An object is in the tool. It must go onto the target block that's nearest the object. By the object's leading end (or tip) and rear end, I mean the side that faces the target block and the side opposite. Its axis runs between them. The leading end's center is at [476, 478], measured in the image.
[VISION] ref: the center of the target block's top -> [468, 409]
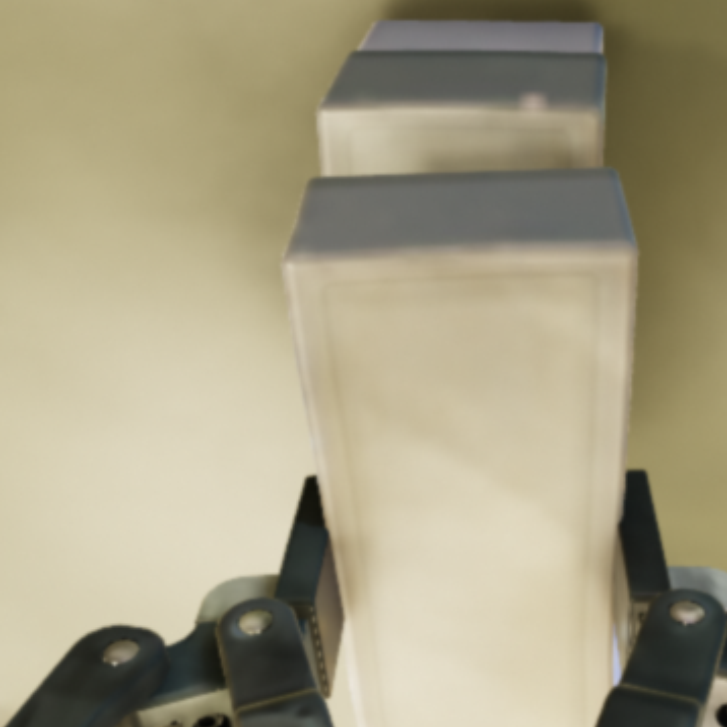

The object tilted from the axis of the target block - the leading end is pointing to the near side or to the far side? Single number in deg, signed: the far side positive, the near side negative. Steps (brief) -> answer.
If it were straight, the object would be seen about 39° from end-on
It's seen about 38° from end-on
Its rear end leans 39 - 38 = 1° to the near side, so its leading end points to the far side
Answer: 1
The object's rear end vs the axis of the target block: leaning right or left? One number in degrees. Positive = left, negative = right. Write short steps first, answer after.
Leading end at [476, 478]
20 mm back along its center line: [476, 546]
If it were straight, that would be at [464, 547]
The difference has a component of 11.9 px right
At about 5.5 px/mm, that's 11.9 / 5.5 = 2.2 mm
Its rear end leans asin(2.2 / 20) = 6° that way, so its leading end points left
Answer: -6
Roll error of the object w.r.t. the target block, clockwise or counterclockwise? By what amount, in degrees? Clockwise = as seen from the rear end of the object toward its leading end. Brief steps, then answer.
Across its leading end, its midline runs from [348, 482] to [604, 474]
Matched to the target block, that would run from [348, 481] to [604, 475]
So it's rolled about 1° counterclockwise
Answer: 1° counterclockwise
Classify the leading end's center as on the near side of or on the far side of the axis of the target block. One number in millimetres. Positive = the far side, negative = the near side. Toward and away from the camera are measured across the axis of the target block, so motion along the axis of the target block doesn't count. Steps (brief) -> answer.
Leading end at [476, 478], target block at [468, 409]
Gap along the axis ≈ 18.4 mm
Pushed straight on, it lands at [486, 423]
Its miss has a component of 10.4 px to the far side
Scale that way ≈ 3.9 px/mm
Offset = 10.4 / 3.9 = 2.7 mm
Answer: 2.7
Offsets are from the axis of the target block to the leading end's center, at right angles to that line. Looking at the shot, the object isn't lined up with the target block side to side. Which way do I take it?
Left
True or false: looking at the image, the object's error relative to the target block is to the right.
True
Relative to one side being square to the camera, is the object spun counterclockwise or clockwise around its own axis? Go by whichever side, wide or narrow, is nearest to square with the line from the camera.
Counterclockwise
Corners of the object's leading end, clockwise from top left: [303, 174], [618, 162], [595, 687], [380, 693]
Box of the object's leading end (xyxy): [303, 162, 618, 693]
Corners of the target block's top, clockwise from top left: [308, 102], [604, 105], [582, 627], [375, 615]
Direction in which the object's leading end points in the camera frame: [-0.01, -0.63, 0.77]
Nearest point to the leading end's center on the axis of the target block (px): [456, 463]
